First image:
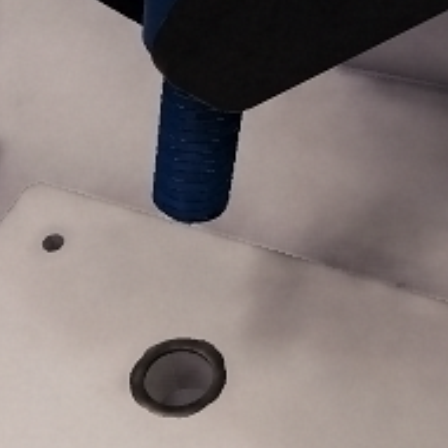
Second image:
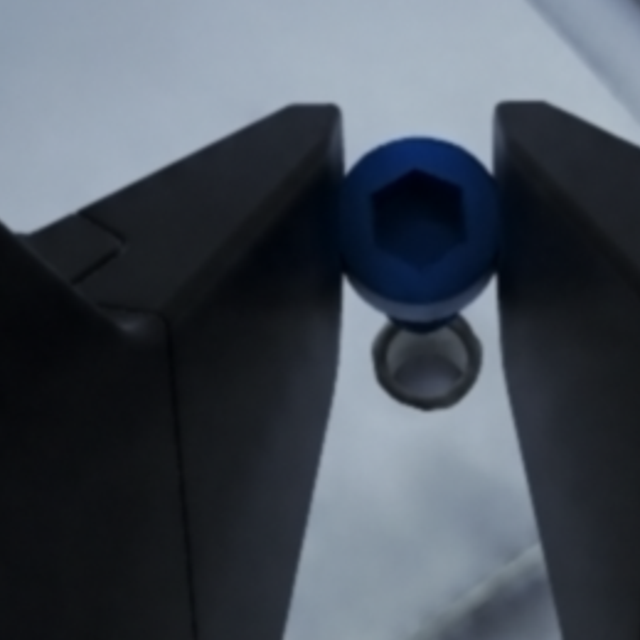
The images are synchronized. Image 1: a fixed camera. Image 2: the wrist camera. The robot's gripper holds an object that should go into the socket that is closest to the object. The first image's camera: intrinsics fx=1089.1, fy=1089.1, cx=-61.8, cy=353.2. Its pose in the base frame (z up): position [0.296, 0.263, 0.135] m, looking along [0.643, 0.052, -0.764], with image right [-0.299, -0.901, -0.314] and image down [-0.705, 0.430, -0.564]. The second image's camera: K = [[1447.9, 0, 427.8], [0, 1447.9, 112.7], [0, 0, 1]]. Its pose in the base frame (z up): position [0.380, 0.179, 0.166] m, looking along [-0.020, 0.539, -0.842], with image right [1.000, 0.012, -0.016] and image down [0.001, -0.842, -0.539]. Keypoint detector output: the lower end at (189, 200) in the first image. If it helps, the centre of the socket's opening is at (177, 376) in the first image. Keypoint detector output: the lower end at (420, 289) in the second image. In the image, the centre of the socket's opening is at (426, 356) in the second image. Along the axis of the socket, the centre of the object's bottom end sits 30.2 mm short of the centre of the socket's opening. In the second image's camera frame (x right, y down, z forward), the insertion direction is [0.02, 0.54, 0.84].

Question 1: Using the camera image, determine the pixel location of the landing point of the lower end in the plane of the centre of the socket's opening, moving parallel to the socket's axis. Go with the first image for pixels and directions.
(221, 355)

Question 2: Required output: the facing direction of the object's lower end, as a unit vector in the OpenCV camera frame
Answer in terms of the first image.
[0.08, 0.67, 0.74]

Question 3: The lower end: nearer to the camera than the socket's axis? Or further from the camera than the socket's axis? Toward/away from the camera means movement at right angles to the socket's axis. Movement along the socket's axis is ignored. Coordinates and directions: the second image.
Nearer

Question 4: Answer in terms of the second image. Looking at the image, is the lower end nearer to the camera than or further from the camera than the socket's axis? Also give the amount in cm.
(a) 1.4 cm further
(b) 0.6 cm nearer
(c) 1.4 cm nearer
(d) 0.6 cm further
b

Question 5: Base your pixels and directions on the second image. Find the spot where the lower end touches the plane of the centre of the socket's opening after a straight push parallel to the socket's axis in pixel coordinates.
(426, 409)

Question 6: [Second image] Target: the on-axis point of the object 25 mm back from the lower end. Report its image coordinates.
(418, 226)

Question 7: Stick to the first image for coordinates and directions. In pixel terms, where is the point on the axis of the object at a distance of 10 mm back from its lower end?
(199, 125)

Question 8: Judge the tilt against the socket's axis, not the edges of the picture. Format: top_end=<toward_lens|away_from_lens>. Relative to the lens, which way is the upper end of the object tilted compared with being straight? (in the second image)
top_end=toward_lens

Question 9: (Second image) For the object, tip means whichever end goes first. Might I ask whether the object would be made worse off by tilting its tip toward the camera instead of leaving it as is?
No

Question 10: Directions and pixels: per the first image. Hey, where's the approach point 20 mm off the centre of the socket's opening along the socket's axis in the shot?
(153, 283)

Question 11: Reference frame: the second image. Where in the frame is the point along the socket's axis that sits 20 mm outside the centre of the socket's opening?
(423, 276)
